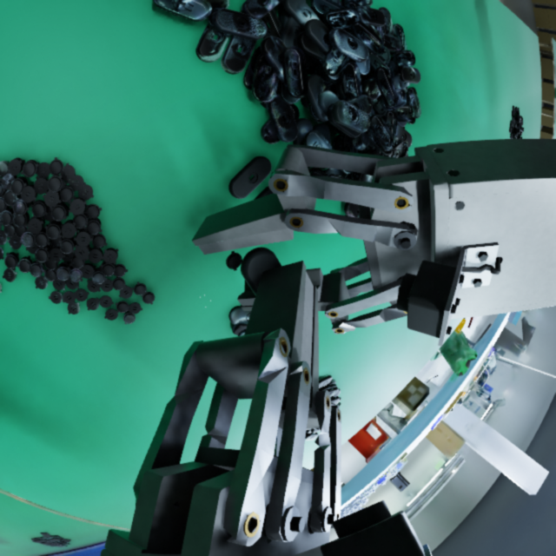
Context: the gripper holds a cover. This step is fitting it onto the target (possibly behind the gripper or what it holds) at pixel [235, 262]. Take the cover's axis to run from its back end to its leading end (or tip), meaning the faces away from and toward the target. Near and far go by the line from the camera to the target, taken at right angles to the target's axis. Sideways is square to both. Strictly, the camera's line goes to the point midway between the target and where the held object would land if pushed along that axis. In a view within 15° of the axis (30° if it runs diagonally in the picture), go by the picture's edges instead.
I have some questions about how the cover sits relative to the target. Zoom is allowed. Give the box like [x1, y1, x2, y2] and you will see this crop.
[220, 220, 320, 320]
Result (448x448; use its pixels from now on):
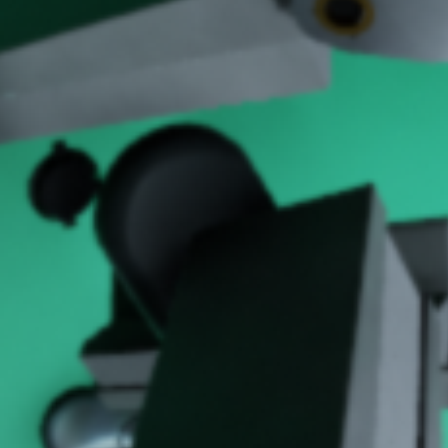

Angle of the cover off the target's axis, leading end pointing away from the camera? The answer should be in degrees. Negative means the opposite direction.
5

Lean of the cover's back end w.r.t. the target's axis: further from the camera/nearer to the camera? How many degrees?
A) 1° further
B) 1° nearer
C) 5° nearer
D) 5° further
C

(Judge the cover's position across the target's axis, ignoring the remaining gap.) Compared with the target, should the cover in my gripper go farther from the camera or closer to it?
It should go closer to the camera.

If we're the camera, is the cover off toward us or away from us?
away from us

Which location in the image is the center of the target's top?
[70, 190]

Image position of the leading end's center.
[217, 276]

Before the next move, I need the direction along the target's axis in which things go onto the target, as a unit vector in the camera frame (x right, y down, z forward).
[-0.54, -0.42, 0.73]

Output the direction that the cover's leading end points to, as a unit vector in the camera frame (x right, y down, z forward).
[-0.49, -0.38, 0.78]

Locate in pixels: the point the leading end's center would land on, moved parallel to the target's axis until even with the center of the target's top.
[96, 173]
